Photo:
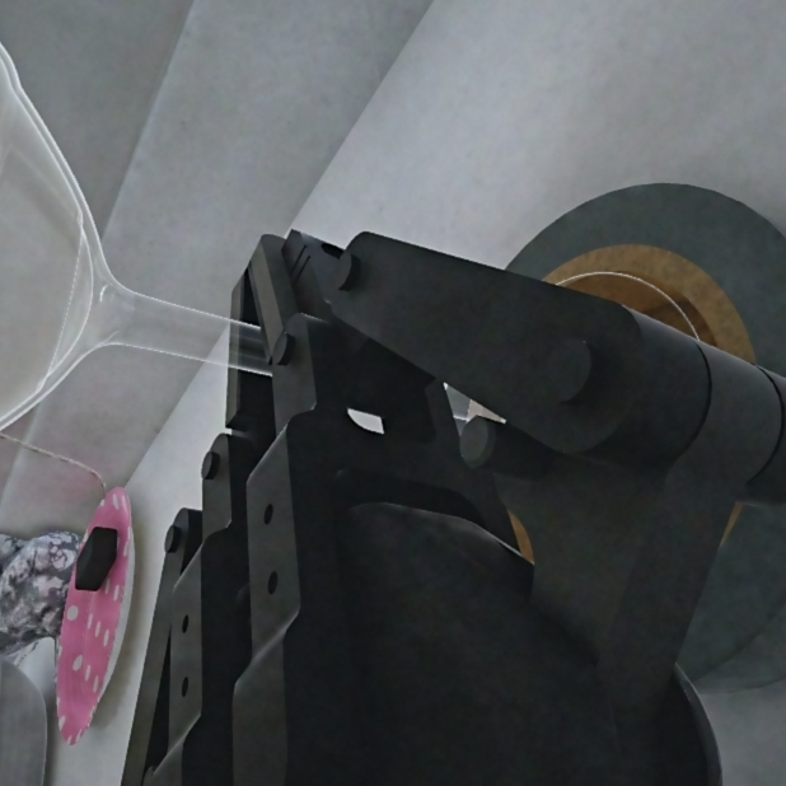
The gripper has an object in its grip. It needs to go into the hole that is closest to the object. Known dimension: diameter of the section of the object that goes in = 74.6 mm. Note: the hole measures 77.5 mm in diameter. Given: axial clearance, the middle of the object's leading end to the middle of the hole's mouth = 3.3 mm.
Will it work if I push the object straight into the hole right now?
Yes. It's lined up and straight, so slide it straight in.
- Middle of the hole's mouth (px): (581, 426)
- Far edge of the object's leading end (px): (476, 403)
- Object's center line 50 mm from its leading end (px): (400, 385)
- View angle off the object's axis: 44°
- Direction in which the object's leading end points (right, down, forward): [0.82, 0.19, 0.54]
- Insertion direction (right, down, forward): [0.84, 0.19, 0.51]
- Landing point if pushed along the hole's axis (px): (581, 428)
